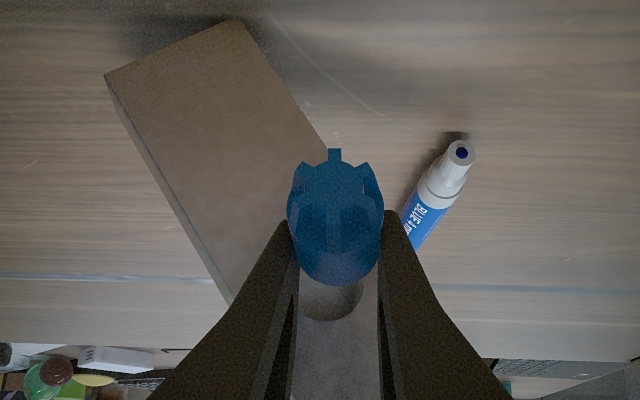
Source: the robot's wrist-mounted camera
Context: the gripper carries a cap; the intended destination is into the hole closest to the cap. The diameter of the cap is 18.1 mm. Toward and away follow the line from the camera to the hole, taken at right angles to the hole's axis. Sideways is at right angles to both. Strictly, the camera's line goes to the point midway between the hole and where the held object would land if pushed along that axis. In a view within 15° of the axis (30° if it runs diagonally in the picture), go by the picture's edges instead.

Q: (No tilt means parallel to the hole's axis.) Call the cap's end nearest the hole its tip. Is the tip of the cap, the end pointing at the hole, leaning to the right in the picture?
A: Yes
